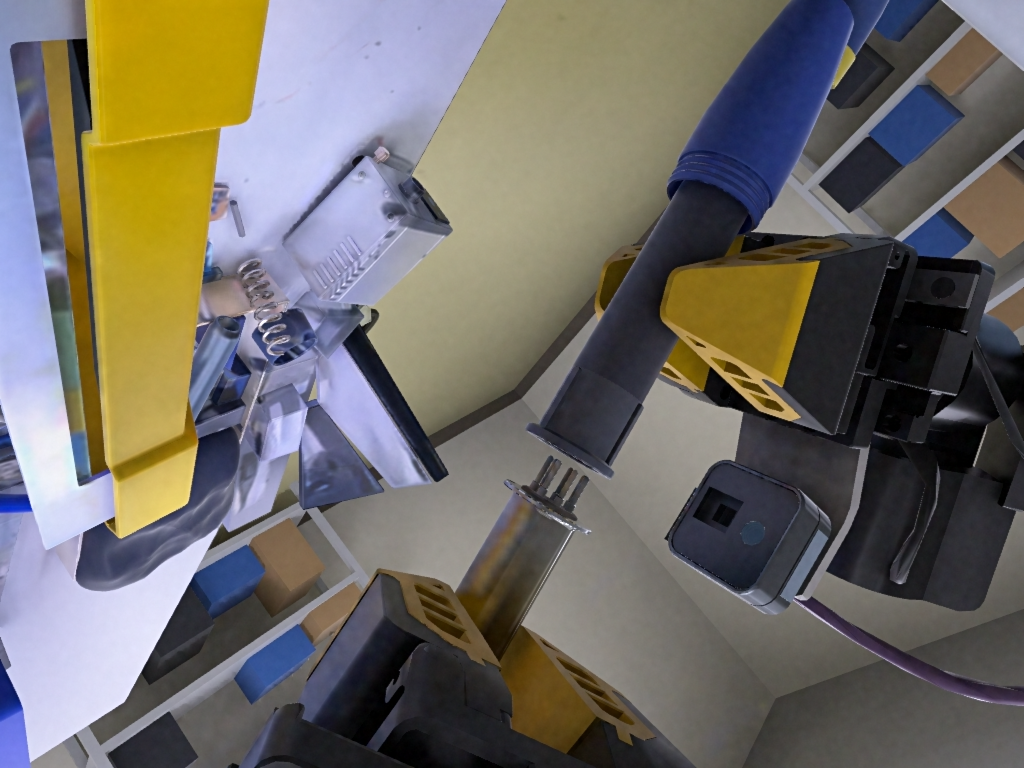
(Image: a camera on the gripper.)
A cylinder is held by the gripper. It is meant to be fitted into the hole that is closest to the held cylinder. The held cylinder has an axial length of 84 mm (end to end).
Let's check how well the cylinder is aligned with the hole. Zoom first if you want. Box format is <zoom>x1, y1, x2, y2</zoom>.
<zoom>450, 360, 710, 620</zoom>
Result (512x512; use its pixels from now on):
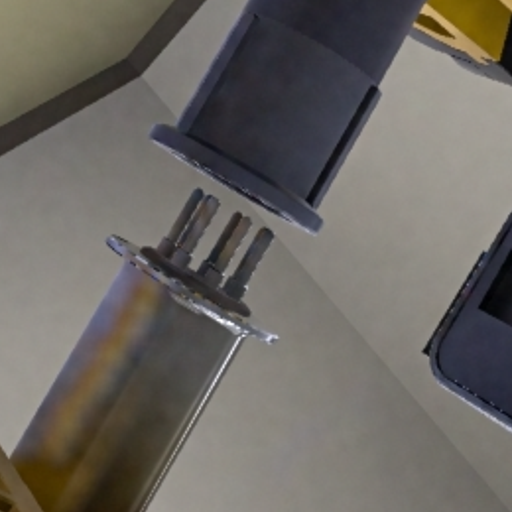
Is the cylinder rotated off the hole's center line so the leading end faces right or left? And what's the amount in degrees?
0°
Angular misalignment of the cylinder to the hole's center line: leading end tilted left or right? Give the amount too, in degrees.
0°
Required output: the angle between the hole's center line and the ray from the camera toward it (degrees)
88°
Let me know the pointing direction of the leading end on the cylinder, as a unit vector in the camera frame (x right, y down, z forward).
[0.51, -0.86, 0.07]
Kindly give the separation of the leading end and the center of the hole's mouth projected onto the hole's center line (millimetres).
2.9 mm
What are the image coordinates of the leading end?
(236, 210)
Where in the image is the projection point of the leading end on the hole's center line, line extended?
(221, 202)
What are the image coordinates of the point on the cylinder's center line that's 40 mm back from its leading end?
(98, 448)
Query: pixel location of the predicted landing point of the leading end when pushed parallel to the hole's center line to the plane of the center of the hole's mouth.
(246, 193)
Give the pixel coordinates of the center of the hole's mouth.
(230, 186)
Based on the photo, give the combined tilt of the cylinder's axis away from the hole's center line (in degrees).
1°
